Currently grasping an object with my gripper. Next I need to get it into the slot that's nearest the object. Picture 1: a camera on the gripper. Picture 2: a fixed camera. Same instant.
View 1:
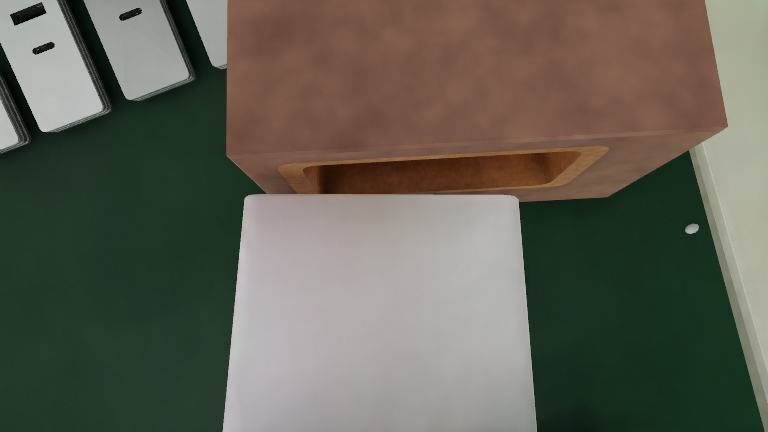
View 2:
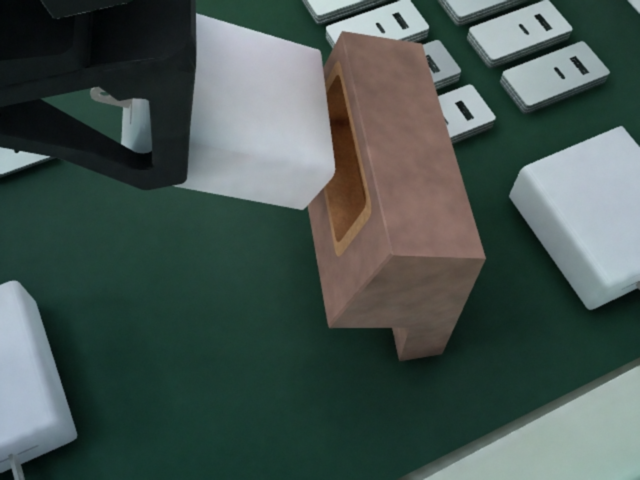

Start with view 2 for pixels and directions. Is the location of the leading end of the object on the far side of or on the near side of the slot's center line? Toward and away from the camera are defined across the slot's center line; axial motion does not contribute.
far side

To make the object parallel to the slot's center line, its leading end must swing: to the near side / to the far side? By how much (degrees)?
near side, 3.9°

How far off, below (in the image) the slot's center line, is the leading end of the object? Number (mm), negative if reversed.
-8.8

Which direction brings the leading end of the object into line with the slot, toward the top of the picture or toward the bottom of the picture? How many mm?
down, 8.8 mm

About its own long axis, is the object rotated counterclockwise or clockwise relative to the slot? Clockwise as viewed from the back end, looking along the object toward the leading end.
clockwise

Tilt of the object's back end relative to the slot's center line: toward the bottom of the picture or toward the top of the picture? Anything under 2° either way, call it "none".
up
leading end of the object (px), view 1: [381, 215]
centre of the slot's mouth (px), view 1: [437, 176]
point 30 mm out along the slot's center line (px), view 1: [448, 319]
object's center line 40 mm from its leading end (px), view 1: [380, 415]
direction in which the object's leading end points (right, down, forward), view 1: [0.00, -0.95, 0.31]
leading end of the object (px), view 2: [310, 129]
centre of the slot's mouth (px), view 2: [337, 157]
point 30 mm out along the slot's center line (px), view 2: [253, 149]
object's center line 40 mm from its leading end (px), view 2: [200, 102]
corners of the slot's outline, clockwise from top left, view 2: [338, 70], [367, 204], [337, 245], [313, 118]
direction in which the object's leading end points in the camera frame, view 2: [0.88, 0.15, 0.44]
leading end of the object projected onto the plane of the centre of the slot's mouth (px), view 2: [330, 131]
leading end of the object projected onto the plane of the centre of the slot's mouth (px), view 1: [380, 181]

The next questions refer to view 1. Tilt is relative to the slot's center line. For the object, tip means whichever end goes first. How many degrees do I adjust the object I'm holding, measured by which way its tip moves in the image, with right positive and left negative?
-2.7°

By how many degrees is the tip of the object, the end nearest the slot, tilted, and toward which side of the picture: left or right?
2.7° to the right
